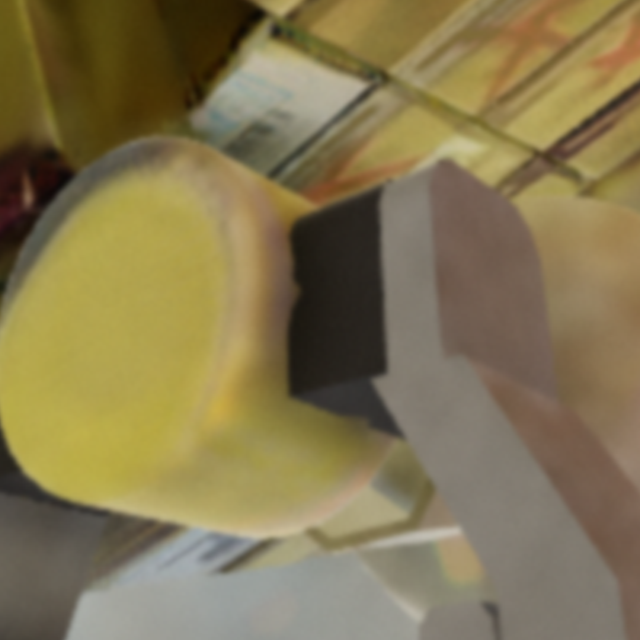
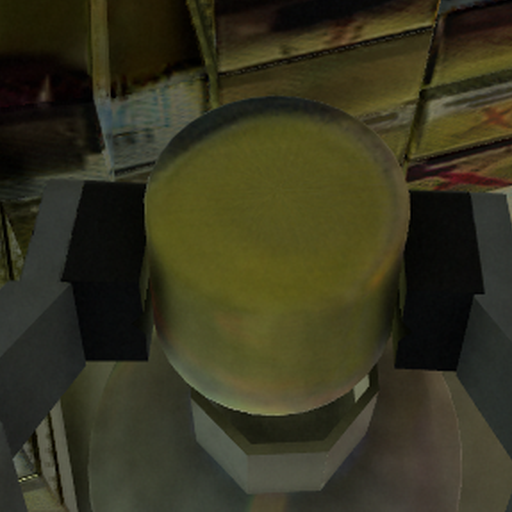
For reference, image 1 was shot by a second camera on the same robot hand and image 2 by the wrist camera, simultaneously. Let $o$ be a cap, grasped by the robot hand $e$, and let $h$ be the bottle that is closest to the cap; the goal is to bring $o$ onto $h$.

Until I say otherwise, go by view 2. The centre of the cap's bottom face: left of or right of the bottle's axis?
left
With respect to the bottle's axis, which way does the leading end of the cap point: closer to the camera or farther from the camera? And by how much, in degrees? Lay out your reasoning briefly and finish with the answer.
If it were straight, the cap would be seen about 22° from end-on
It's seen about 32° from end-on
Its tail end leans 32 - 22 = 10° farther from the camera, so its leading end points closer to the camera
=> 10° closer
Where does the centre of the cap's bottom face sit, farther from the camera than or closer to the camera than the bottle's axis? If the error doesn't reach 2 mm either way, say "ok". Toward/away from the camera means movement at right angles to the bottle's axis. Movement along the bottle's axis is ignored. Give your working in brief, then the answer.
View 2: leading end at (273, 300), bottle at (283, 354)
View 1: leading end at (283, 375), bottle at (343, 420)
Let g be the gap along the axis, d the offset away from view 2's camera, and s the offset to the right in view 2
s ≈ -1.9 mm
In view 2 it looks 6.9 mm out along the axis: 0.32 g + 0.95 d + 0.02 s = 6.9
In view 1 it looks 6.4 mm out along the axis: 0.56 g + 0.18 d - 0.81 s = 6.4
Solving: g = 7.1 mm, d = 4.9 mm
=> farther
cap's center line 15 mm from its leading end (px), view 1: (183, 338)
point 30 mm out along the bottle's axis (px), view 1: (147, 411)
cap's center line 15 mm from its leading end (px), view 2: (275, 236)
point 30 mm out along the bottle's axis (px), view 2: (290, 267)
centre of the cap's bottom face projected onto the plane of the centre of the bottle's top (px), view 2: (273, 320)
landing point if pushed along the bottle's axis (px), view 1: (323, 379)
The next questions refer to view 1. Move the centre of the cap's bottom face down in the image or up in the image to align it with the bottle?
down
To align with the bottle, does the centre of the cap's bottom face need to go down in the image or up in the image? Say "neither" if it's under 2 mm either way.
down
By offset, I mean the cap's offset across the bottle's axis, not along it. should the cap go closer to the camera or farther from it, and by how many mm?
closer to the camera, 3.0 mm
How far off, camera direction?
3.0 mm too far from the camera.
